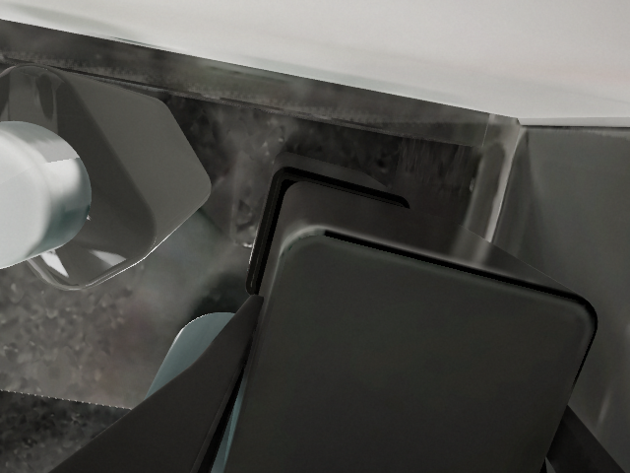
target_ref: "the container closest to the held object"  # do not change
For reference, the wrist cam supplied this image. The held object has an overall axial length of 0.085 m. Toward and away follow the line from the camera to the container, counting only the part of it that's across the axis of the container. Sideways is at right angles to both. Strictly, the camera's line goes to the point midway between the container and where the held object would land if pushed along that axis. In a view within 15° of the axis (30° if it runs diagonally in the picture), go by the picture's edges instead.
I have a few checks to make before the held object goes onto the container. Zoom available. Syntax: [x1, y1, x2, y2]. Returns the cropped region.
[120, 113, 480, 473]
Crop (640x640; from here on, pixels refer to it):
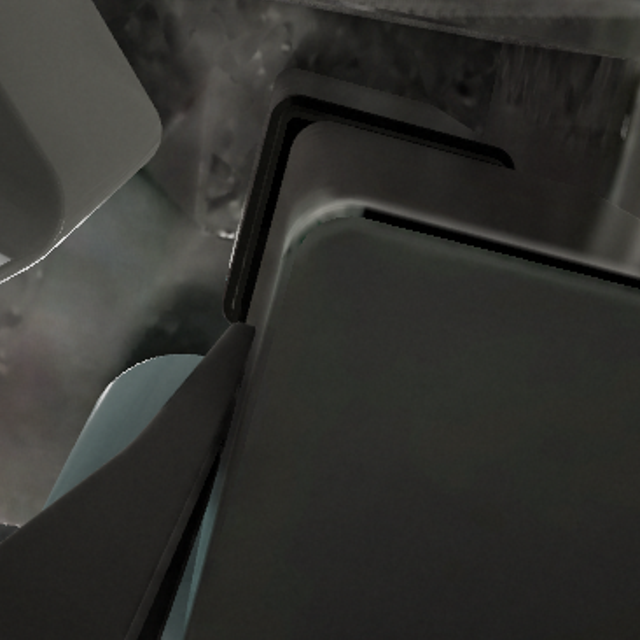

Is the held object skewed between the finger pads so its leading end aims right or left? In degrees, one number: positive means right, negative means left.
-4

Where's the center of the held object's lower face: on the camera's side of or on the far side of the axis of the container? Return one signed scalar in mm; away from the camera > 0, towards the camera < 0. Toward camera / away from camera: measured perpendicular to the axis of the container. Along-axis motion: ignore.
2.5

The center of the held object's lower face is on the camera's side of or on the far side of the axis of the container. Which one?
far side

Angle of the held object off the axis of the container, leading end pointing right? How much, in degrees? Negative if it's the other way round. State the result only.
1

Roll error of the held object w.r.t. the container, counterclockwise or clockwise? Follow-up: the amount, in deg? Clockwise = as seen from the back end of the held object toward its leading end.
counterclockwise, 1°

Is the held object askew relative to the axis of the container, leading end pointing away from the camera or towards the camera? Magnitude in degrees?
away, 1°

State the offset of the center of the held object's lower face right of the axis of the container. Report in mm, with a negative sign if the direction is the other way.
5.0

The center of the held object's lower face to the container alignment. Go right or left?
left

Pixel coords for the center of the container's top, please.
(370, 249)

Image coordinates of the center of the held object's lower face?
(416, 306)

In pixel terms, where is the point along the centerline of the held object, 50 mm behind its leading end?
(457, 405)

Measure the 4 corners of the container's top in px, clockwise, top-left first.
(288, 104), (515, 168), (446, 381), (228, 328)

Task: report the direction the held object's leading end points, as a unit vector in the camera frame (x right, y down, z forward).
[-0.05, -0.21, 0.98]

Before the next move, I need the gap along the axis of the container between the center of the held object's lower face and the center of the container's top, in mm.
46.0 mm

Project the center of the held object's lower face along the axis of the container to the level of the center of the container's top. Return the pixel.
(391, 250)
